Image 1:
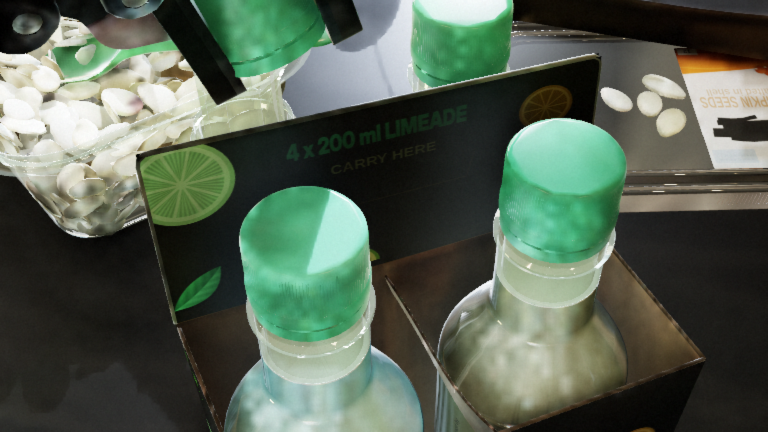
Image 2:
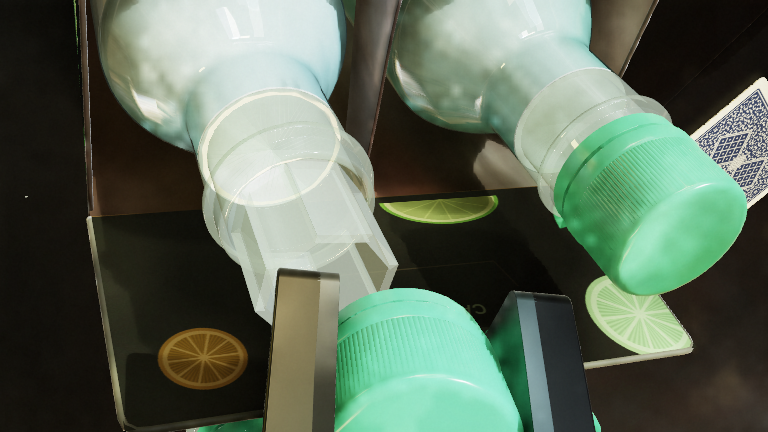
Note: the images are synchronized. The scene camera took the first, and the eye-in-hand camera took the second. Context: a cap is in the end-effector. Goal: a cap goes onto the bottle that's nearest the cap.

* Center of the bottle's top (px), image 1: [235, 71]
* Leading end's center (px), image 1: [274, 45]
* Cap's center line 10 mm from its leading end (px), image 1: [254, 6]
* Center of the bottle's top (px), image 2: [327, 287]
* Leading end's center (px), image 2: [398, 366]
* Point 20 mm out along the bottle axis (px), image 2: [377, 407]
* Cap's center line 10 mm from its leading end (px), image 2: [409, 412]
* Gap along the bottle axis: 9.7 mm
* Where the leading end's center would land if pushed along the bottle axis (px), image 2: [375, 314]
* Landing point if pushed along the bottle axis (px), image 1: [278, 80]
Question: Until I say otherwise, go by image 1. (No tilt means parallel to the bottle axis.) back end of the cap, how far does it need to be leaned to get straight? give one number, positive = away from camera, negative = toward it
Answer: -13°
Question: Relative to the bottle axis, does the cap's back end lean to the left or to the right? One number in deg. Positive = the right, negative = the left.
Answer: -19
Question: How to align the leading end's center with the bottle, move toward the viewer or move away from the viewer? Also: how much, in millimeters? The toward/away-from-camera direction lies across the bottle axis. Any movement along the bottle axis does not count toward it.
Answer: 5.1 mm away
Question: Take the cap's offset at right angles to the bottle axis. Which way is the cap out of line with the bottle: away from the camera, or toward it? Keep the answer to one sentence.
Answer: It is out of line toward the camera.
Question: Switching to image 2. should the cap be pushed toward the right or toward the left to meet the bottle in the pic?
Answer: toward the left
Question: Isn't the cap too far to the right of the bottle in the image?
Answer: Yes
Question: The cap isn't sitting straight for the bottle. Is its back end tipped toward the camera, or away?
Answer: Toward
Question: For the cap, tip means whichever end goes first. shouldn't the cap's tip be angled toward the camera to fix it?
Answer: yes
